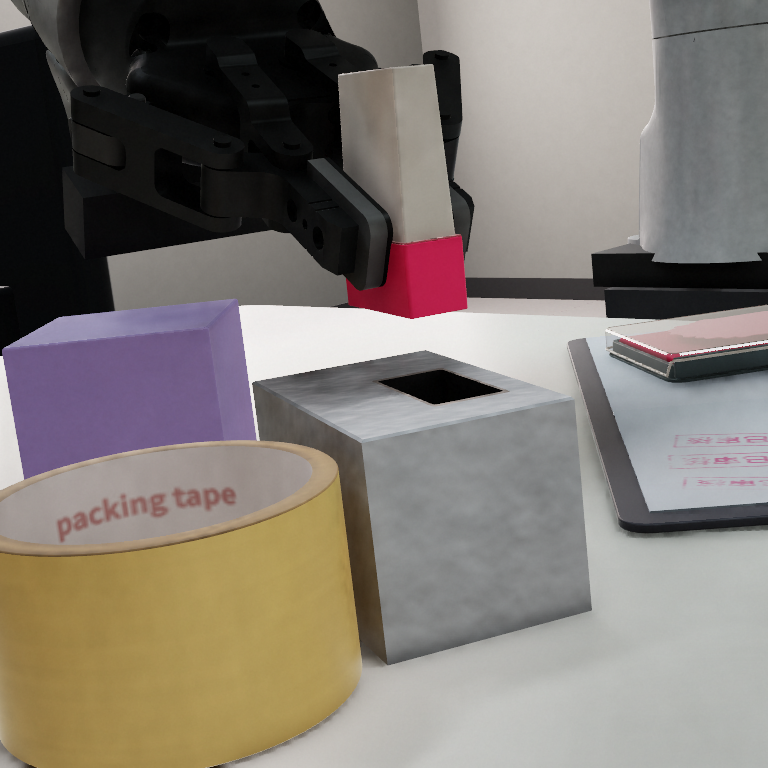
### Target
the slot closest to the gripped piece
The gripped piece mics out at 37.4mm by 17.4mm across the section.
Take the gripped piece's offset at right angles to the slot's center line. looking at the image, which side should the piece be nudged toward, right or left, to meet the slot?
right
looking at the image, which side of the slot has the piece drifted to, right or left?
left
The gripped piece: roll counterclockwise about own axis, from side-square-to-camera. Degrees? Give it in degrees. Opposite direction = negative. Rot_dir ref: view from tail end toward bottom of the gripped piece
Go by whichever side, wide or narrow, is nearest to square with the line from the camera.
28
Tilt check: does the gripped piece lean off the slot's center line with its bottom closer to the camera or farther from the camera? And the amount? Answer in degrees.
1° farther
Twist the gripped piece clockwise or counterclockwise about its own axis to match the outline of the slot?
clockwise
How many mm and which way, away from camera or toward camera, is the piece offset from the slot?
8 mm away from the camera.
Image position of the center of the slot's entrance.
(437, 386)
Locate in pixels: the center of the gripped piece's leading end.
(406, 306)
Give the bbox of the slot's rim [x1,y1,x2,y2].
[377, 369, 504, 404]
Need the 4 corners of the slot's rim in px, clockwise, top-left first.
(377, 381), (441, 369), (504, 390), (434, 404)
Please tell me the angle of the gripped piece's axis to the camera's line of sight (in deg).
81
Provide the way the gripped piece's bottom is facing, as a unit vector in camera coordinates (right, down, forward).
[0.10, 0.97, 0.22]
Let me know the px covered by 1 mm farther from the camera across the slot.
0.8
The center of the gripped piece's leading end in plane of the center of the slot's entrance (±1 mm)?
no
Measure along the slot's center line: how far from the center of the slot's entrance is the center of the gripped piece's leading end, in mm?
21 mm
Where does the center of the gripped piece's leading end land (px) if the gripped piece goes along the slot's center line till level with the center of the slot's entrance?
(414, 382)
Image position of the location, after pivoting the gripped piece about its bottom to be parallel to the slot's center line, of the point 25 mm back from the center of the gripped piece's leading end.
(396, 214)
